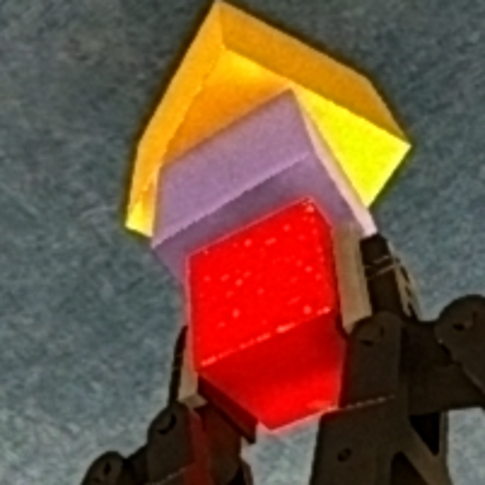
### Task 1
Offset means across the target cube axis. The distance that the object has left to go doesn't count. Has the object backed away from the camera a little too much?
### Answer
No

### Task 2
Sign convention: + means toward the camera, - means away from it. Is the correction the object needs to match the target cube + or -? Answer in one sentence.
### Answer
The correction is -.

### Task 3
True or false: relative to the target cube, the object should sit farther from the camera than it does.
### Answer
True

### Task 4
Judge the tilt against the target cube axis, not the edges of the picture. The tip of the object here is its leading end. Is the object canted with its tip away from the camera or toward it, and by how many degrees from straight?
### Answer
Tip toward the camera, 13.7°

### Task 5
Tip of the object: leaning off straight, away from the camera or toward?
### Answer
Toward
